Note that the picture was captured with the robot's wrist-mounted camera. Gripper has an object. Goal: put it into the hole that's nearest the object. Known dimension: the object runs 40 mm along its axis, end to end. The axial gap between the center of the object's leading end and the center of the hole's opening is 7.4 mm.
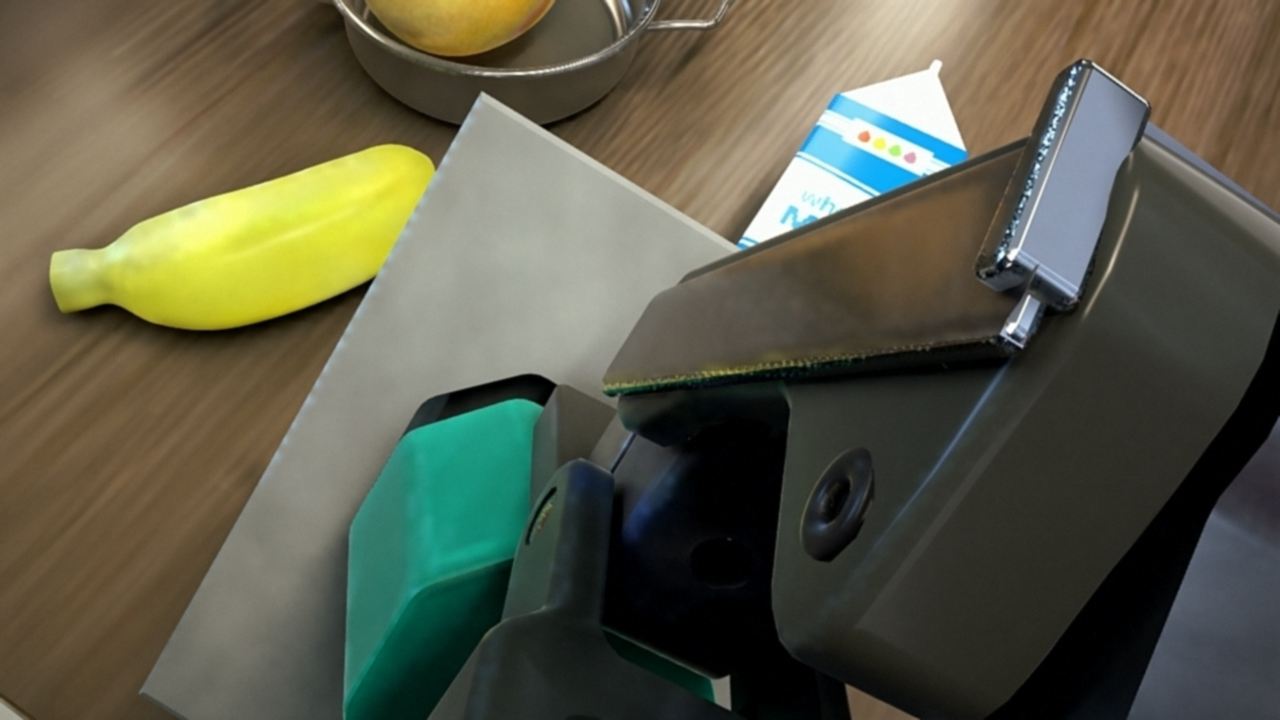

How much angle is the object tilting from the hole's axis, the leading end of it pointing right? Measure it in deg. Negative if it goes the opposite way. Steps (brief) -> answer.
Leading end at [499, 535]
10 mm back along its center line: [508, 573]
If it were straight, that would be at [485, 555]
The difference has a component of 21.7 px right
At about 7.84 px/mm, that's 21.7 / 7.84 = 2.8 mm
Its back end leans asin(2.8 / 10) = 16° that way, so its leading end points left
=> -16
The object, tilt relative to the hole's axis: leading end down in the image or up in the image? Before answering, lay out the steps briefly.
Leading end at [499, 535]
10 mm back along its center line: [508, 573]
If it were straight, that would be at [485, 555]
The difference has a component of 18.8 px down in the image
At about 7.73 px/mm, that's 18.8 / 7.73 = 2.4 mm
Its back end leans asin(2.4 / 10) = 14° that way, so its leading end points up in the image
=> up
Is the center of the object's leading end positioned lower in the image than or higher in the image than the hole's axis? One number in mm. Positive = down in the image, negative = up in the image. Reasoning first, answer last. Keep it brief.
Leading end at [499, 535], hole at [513, 523]
Gap along the axis ≈ 7.4 mm
Pushed straight in, it lands at [509, 522]
Its miss has a component of 0.7 px up in the image
Scale that way ≈ 6.96 px/mm
Offset = 0.7 / 6.96 = 0.1 mm
=> -0.1
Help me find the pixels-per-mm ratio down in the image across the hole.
7.0
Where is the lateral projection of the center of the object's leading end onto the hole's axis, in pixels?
[503, 536]
